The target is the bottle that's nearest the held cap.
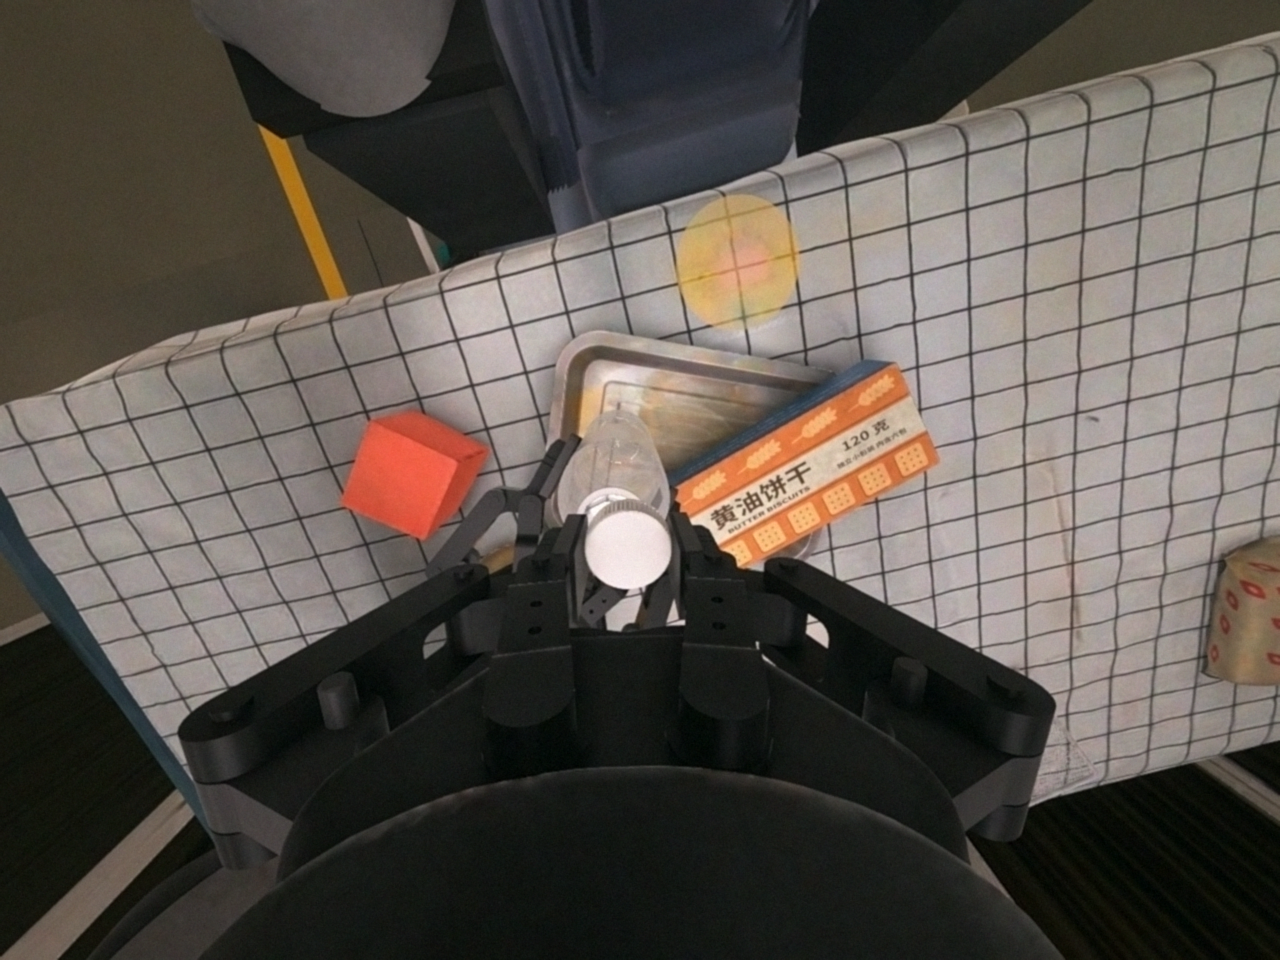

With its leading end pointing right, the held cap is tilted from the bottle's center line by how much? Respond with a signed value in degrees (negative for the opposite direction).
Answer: 0
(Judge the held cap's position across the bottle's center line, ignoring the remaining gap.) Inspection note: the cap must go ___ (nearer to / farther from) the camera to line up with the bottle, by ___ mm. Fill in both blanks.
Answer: Farther from, 3.6 mm
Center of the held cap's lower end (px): (628, 537)
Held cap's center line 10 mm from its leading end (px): (628, 548)
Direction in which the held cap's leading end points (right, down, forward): [-0.03, -0.26, 0.96]
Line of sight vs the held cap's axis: 22 degrees
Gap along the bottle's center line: 13.6 mm
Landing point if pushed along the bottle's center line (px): (627, 523)
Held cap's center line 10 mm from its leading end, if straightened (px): (628, 548)
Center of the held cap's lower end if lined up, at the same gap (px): (608, 546)
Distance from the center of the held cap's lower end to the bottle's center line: 8.0 mm
